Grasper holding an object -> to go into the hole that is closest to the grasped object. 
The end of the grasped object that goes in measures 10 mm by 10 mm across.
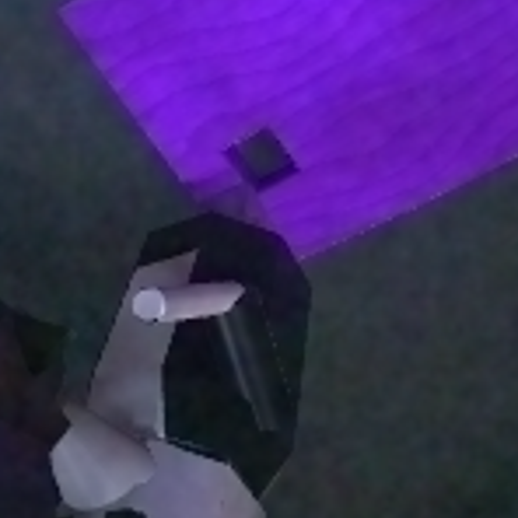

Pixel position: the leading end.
(240, 202)
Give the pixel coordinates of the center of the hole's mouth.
(260, 161)
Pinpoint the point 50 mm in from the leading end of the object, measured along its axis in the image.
(189, 402)
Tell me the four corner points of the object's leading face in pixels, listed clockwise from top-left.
(209, 192), (250, 177), (271, 213), (230, 227)
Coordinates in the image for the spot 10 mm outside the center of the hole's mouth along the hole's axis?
(249, 186)
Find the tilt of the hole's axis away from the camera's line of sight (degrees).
32°
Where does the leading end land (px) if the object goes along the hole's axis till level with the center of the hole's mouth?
(270, 135)
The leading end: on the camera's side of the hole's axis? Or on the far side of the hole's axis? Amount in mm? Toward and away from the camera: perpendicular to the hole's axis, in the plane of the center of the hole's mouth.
camera's side, 6.6 mm
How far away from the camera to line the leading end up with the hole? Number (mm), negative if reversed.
6.6
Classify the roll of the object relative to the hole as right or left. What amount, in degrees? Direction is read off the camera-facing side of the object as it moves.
right, 8°
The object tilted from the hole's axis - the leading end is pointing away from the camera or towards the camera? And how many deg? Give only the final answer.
away, 2°
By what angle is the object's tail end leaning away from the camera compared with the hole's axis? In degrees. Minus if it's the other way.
-2
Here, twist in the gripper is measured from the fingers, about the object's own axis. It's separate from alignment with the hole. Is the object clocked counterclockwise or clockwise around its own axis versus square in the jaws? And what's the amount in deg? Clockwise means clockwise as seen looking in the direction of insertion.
clockwise, 9°
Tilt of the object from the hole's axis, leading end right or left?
left
